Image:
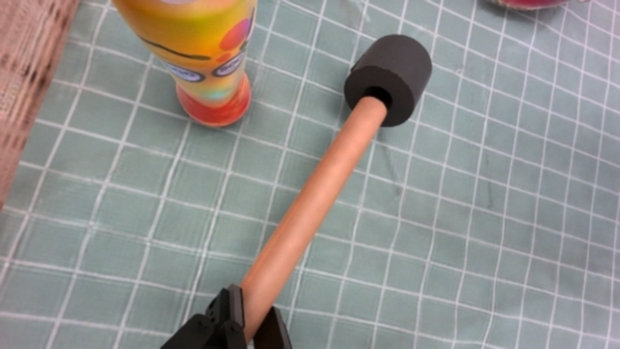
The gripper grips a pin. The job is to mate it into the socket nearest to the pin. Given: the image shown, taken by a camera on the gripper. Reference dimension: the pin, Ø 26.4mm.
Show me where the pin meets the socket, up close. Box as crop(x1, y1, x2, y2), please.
crop(280, 70, 420, 210)
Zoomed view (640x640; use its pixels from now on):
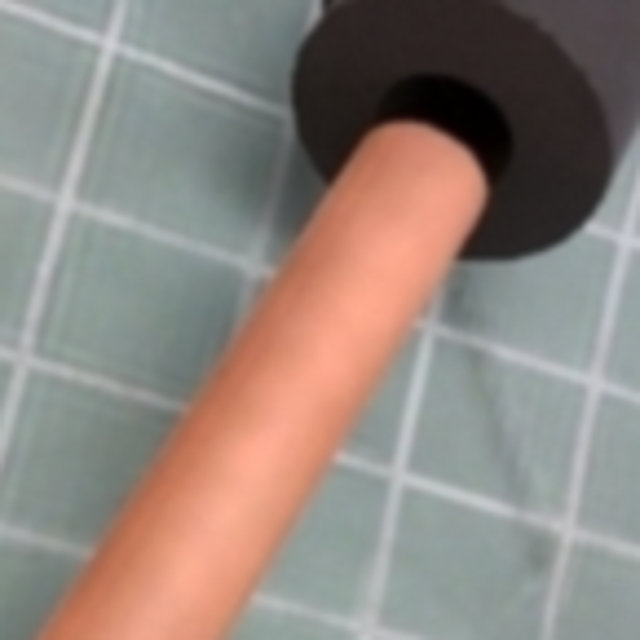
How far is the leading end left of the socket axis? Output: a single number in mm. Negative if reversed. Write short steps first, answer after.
Leading end at (428, 165), socket at (442, 136)
Gap along the axis ≈ 8.3 mm
Pushed straight in, it lands at (445, 138)
Its miss has a component of 3.8 px right
Scale that way ≈ 5.17 px/mm
Offset = 3.8 / 5.17 = 0.7 mm
Answer: -0.7
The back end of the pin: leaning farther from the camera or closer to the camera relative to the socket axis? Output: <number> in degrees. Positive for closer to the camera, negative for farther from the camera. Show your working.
Leading end at (428, 165)
50 mm back along its center line: (301, 367)
If it were straight, that would be at (316, 348)
The difference has a component of 26.8 px farther from the camera
At about 3.32 px/mm, that's 26.8 / 3.32 = 8.1 mm
Its back end leans asin(8.1 / 50) = 9° that way, so its leading end points closer to the camera
Answer: -9
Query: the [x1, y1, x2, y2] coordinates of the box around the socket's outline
[374, 73, 513, 193]
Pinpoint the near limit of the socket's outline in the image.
(473, 85)
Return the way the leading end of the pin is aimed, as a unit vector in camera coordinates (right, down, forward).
[0.52, -0.80, 0.30]
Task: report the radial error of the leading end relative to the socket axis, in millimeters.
0.7
